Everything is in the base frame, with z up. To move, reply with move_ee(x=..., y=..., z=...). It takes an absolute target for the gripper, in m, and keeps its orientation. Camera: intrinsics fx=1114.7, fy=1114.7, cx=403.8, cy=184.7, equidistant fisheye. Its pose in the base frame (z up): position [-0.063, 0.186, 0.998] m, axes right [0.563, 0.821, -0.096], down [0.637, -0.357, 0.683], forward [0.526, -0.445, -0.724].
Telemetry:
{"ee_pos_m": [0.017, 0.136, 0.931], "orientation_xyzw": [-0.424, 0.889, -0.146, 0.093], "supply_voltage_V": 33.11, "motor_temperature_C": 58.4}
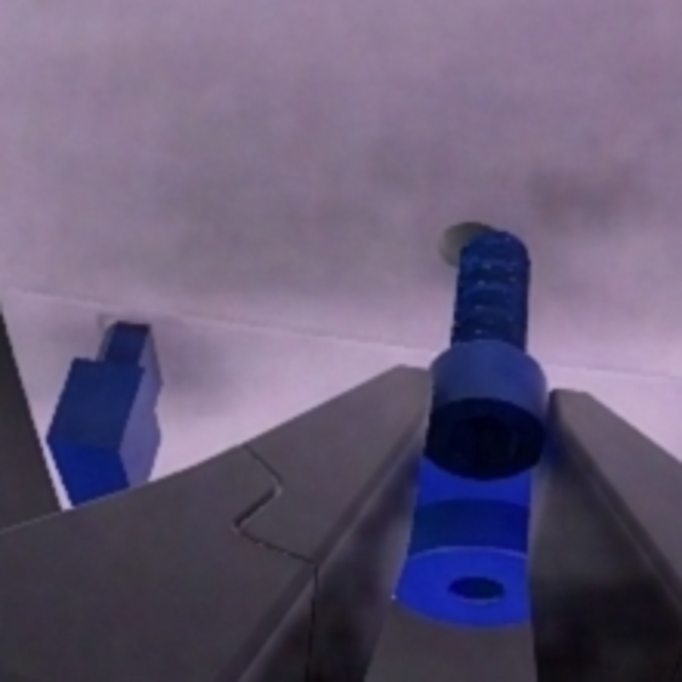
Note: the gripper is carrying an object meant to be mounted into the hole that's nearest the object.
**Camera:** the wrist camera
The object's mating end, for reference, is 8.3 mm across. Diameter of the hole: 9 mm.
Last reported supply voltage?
33.11 V
